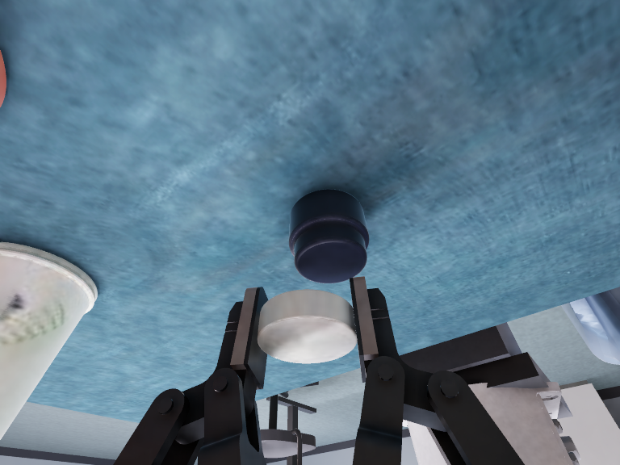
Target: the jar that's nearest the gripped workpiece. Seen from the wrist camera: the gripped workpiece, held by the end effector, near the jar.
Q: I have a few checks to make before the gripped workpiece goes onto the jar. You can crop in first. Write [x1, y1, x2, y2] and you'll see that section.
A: [210, 190, 430, 410]
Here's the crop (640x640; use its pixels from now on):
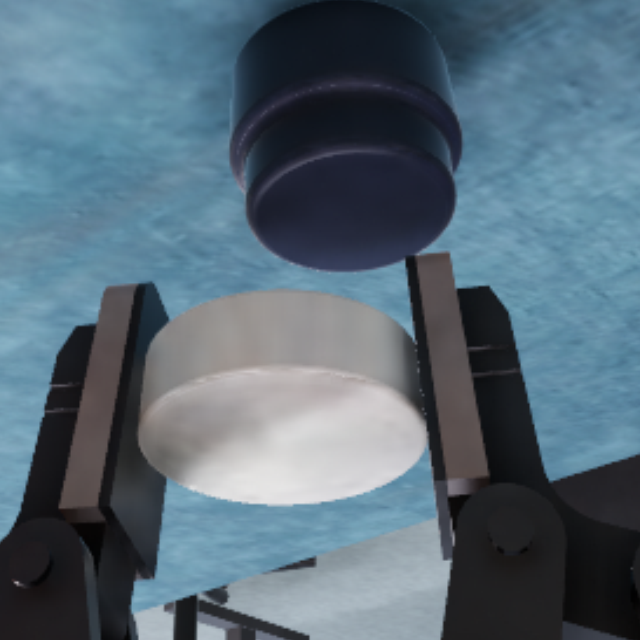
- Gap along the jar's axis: 23.7 mm
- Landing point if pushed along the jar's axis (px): [279, 236]
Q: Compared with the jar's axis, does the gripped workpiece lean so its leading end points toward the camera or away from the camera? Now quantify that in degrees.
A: 1° away
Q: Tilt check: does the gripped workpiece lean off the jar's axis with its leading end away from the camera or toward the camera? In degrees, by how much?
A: 1° away
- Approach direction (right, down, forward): [-0.03, -0.72, 0.69]
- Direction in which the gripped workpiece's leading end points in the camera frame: [-0.01, -0.71, 0.71]
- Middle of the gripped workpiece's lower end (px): [282, 365]
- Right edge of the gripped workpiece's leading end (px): [419, 360]
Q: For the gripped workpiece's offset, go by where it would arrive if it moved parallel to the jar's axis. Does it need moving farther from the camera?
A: No.
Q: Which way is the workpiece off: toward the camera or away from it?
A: Away from the camera, 4.0 mm.
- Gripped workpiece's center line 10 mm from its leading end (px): [283, 429]
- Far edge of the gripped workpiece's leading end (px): [290, 430]
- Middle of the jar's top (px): [351, 216]
